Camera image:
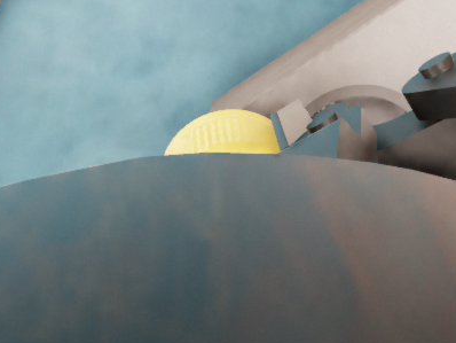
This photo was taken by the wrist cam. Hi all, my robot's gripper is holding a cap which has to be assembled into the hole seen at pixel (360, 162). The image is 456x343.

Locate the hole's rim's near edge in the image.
[348, 97]

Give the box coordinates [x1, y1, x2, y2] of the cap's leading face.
[160, 109, 301, 242]

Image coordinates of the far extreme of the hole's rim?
[371, 224]

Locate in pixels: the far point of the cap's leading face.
[245, 241]

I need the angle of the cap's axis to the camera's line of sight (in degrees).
21.2°

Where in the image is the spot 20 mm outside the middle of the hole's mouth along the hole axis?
[374, 197]

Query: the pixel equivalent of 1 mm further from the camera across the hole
4.3

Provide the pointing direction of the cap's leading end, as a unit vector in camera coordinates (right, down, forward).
[-0.12, -0.26, 0.96]

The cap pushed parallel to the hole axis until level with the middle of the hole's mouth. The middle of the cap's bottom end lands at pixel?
[231, 161]

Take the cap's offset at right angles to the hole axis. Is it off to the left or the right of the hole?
left

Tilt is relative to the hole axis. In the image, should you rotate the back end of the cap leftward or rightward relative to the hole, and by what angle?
Leftward, 3.5°

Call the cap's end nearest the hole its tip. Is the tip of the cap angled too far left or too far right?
Too far left

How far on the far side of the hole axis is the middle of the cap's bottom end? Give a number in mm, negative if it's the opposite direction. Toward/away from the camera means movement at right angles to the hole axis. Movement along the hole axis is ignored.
-6.1

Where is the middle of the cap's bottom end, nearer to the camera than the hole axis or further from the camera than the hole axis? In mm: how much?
nearer, 6.1 mm
